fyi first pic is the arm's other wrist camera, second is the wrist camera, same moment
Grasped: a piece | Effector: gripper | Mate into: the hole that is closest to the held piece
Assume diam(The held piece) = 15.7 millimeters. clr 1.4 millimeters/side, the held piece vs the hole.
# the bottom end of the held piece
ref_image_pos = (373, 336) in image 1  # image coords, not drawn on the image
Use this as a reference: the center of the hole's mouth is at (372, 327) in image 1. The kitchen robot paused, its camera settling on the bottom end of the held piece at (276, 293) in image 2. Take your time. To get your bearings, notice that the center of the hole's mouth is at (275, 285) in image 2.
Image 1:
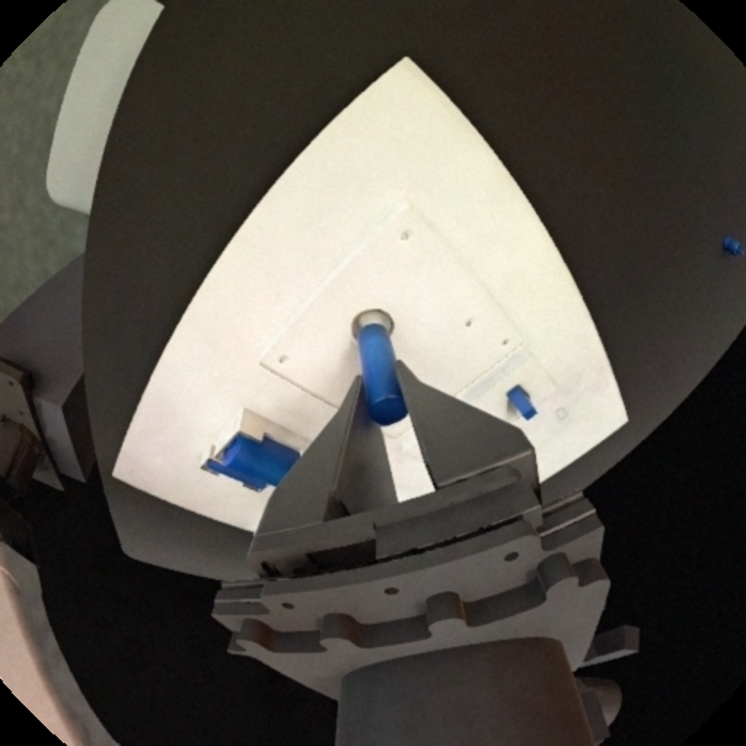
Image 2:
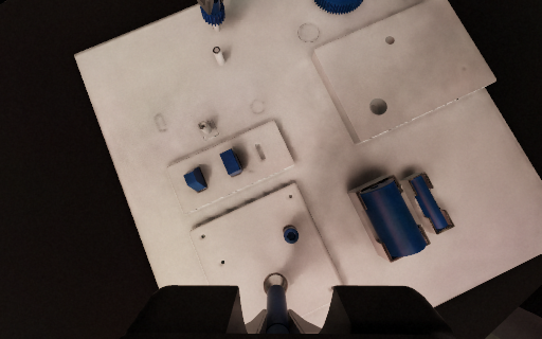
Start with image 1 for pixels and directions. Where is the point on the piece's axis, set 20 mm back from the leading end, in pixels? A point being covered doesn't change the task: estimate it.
(378, 362)
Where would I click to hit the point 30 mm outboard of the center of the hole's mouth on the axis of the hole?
(380, 364)
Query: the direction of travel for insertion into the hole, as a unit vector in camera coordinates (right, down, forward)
[-0.12, -0.65, 0.75]
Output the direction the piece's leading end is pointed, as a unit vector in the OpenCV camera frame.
[-0.12, -0.64, 0.76]
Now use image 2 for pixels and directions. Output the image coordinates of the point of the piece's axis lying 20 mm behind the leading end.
(276, 308)
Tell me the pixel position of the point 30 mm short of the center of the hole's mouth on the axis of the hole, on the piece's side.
(276, 304)
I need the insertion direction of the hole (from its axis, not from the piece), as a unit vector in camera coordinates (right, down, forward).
[0.00, 0.11, 0.99]
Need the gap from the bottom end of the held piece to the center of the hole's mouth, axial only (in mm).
10.6
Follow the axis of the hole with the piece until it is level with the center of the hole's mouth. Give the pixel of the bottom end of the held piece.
(275, 287)
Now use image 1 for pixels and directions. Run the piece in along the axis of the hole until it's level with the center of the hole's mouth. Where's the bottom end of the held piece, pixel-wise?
(370, 324)
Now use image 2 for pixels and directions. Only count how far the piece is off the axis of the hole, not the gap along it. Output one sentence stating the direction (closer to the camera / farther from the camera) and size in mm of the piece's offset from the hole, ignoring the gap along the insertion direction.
The piece is 1.9 mm farther from the camera.
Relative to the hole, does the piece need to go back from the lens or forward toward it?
Forward toward the lens, 1.9 mm.
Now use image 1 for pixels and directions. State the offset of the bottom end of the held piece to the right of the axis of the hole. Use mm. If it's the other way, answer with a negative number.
-0.5
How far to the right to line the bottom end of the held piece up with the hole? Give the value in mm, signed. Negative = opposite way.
0.5
